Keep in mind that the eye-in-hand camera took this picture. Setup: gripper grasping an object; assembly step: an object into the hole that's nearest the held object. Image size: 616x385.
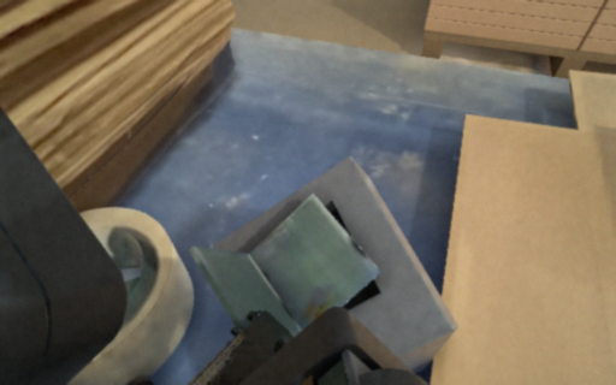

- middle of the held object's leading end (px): [310, 264]
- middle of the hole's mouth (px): [313, 268]
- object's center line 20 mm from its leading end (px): [291, 261]
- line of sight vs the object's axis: 21°
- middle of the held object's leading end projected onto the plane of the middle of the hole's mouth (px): [314, 265]
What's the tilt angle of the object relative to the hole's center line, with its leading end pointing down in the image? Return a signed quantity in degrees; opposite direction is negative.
-2
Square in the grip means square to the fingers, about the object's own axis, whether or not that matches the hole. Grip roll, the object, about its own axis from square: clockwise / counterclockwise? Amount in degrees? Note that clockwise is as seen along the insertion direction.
1° counterclockwise
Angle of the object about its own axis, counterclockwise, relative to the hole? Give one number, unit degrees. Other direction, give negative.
12
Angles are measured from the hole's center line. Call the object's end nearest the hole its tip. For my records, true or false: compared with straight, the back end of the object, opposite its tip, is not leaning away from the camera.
True
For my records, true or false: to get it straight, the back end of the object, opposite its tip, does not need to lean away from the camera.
False
